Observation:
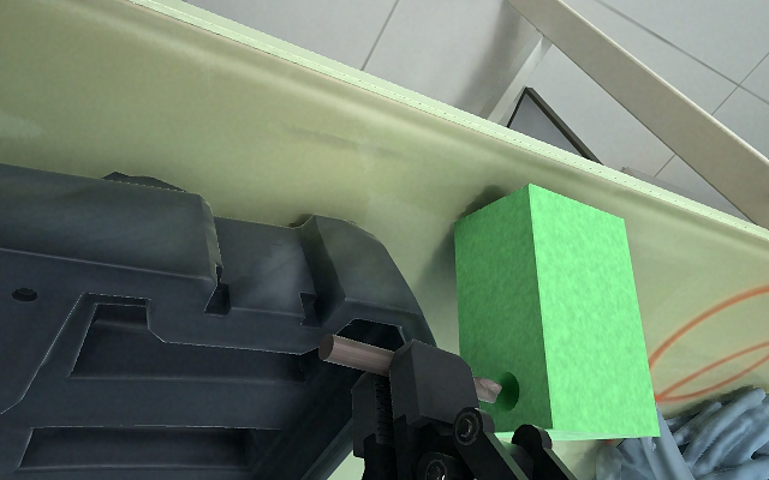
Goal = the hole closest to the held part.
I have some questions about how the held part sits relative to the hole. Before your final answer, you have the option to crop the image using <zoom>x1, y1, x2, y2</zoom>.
<zoom>440, 310, 570, 440</zoom>
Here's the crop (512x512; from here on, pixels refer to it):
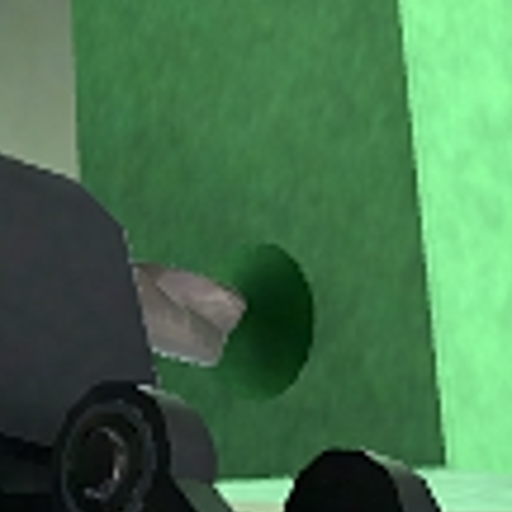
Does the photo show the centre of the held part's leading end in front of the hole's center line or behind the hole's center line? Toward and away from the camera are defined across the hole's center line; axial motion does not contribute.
In front
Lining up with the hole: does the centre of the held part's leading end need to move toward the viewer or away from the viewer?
Away
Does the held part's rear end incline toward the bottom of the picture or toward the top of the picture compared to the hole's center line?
Up
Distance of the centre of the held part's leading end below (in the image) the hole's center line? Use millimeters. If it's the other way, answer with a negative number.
0.5
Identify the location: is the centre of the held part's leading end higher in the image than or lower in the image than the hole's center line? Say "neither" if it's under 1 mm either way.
neither
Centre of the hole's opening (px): (256,320)
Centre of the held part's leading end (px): (231,326)
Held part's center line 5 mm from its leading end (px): (179,312)
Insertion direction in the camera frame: [0.83, 0.22, 0.51]
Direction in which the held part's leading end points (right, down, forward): [0.77, 0.33, 0.55]
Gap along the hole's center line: 5.1 mm
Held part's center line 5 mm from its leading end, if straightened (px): (174,320)
